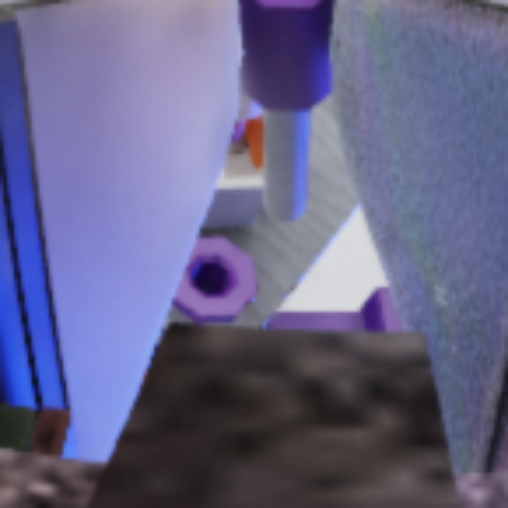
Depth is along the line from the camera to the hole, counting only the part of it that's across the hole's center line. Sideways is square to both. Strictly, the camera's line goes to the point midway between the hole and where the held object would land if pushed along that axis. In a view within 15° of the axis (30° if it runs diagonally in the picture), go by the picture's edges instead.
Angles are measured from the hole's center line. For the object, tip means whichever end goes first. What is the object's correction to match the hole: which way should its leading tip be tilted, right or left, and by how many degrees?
Left, 13 degrees
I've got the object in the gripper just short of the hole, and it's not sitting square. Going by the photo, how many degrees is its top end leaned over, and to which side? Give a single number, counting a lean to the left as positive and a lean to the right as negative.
13°
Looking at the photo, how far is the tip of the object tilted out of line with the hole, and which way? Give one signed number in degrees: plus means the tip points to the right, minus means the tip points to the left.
13°
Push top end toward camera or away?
away
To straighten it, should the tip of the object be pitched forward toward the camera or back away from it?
The tip should be pitched forward toward the camera.
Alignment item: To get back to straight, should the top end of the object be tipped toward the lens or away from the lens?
The top end should be tipped 6° away from the lens.
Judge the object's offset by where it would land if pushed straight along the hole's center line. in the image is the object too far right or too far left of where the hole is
too far right
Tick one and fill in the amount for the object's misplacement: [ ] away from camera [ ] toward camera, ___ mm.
Toward camera, 1.2 mm
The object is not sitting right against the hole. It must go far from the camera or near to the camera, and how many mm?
Far from the camera, by 1.2 mm.
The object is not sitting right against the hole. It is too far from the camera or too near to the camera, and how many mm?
Too near to the camera, by 1.2 mm.
